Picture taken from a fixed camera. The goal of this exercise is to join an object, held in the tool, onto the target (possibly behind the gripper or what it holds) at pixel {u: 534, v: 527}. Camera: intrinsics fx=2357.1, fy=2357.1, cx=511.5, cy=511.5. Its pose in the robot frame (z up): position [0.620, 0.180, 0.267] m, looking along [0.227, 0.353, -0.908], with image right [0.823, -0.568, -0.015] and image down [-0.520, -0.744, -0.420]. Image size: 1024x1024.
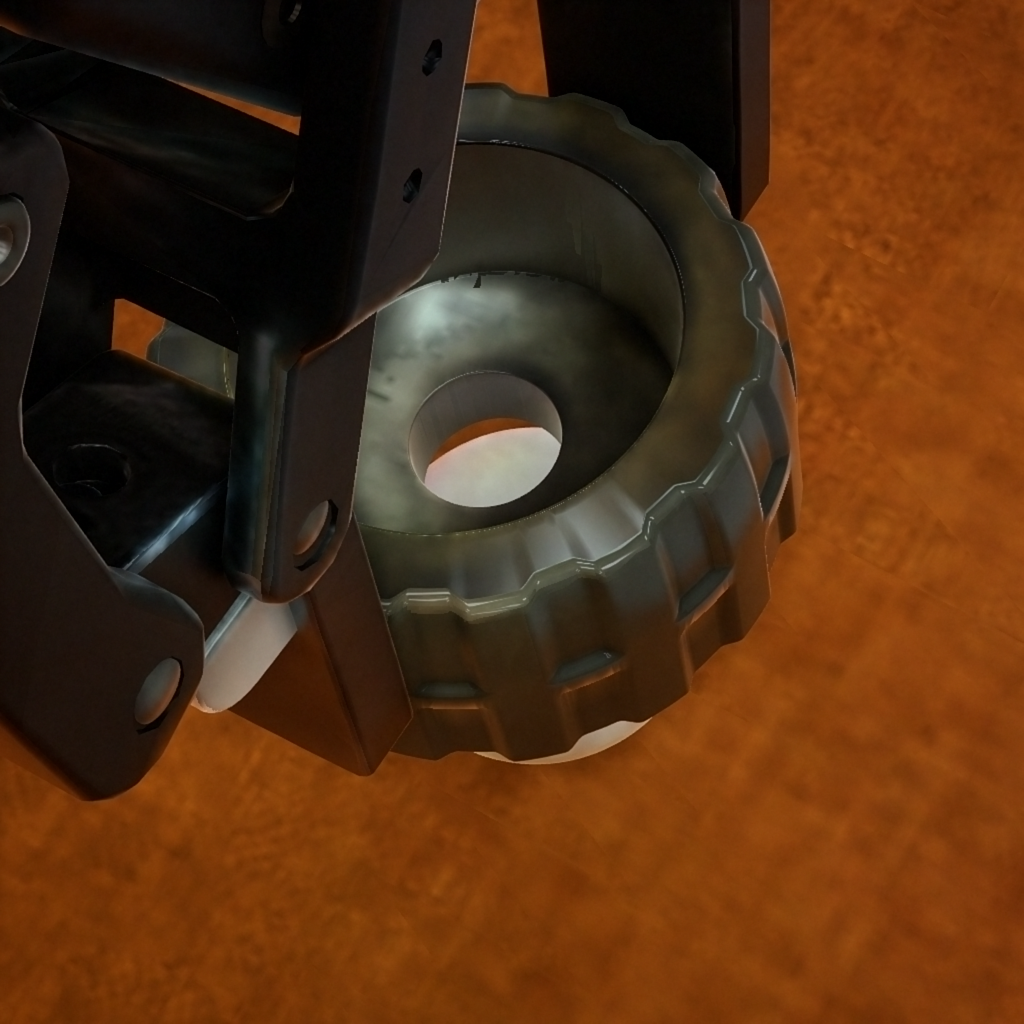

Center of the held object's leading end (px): (499,487)
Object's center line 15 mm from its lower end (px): (476,411)
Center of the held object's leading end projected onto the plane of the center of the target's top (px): (500,510)

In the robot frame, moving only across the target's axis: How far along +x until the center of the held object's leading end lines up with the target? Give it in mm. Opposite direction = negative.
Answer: 1.8

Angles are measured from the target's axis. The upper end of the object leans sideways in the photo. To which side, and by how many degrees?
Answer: Left, 6.9°

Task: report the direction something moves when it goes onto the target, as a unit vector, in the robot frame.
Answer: [0.00, 0.00, -1.00]

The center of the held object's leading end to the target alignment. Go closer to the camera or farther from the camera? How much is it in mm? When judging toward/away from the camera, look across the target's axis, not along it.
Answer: 2.1 mm closer

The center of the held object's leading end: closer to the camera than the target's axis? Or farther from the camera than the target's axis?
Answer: Farther

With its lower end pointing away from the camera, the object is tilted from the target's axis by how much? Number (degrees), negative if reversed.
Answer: -3.9

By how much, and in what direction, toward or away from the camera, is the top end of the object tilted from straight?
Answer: 3.9° away from the camera

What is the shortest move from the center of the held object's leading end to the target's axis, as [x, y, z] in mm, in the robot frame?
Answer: [1.8, -3.6, 0.0]
